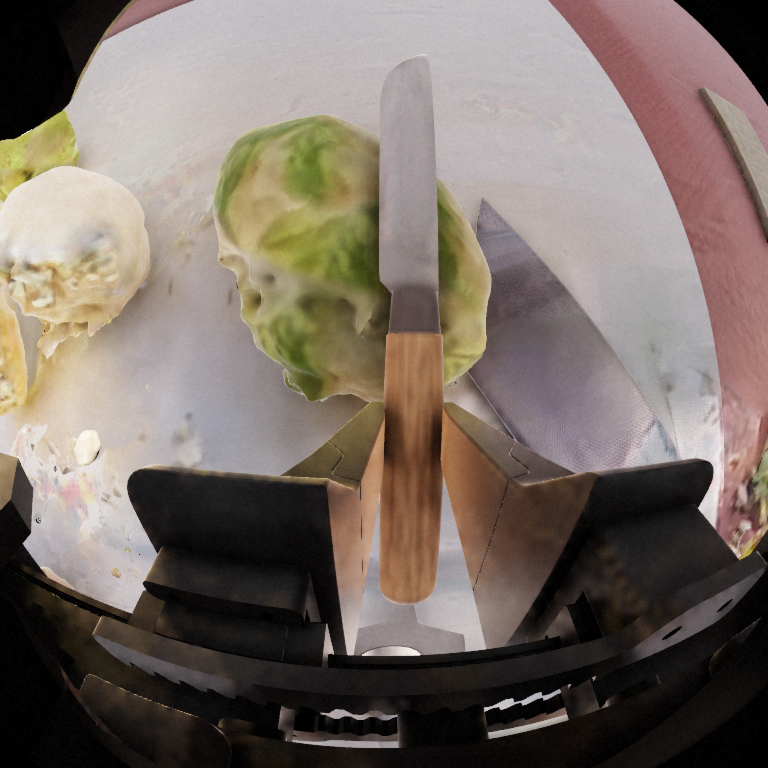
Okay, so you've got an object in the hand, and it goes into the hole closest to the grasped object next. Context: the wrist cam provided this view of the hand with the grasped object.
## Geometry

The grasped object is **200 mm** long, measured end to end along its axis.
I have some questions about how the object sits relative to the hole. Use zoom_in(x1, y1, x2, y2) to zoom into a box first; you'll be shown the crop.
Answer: zoom_in(210, 340, 570, 700)
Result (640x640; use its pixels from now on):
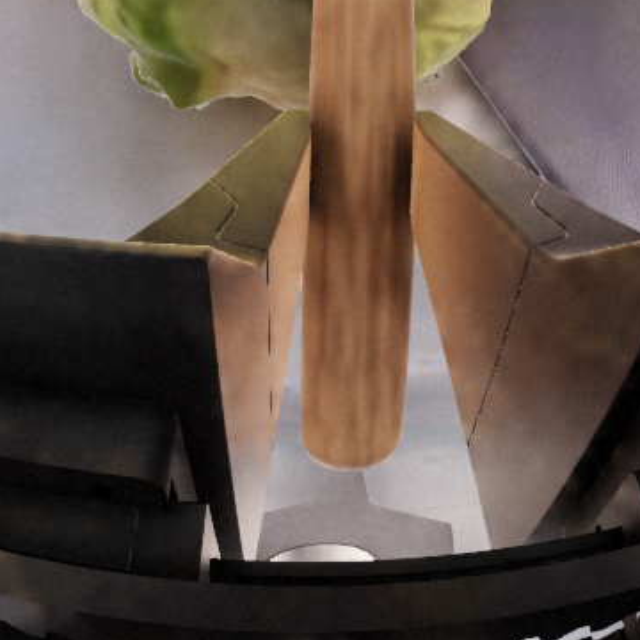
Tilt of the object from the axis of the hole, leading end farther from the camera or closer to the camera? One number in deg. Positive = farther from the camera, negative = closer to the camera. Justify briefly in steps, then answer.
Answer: If it were straight, the object would be seen about 62° from end-on
It's seen about 47° from end-on
Its back end leans 62 - 47 = 15° closer to the camera, so its leading end points farther from the camera
Answer: 15
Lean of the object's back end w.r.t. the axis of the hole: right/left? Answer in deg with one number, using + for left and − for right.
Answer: -5
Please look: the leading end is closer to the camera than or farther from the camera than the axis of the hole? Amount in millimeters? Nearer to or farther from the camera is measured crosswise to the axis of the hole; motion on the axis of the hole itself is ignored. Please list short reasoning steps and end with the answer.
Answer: Leading end at (350, 454), hole at (319, 568)
Gap along the axis ≈ 23.7 mm
Pushed straight in, it lands at (357, 538)
Its miss has a component of 25.5 px farther from the camera
Scale that way ≈ 2.52 px/mm
Offset = 25.5 / 2.52 = 10.1 mm
Answer: 10.1 mm farther
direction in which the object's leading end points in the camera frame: [0.00, 0.99, 0.15]
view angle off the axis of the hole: 52 deg
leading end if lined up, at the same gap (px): (309, 480)
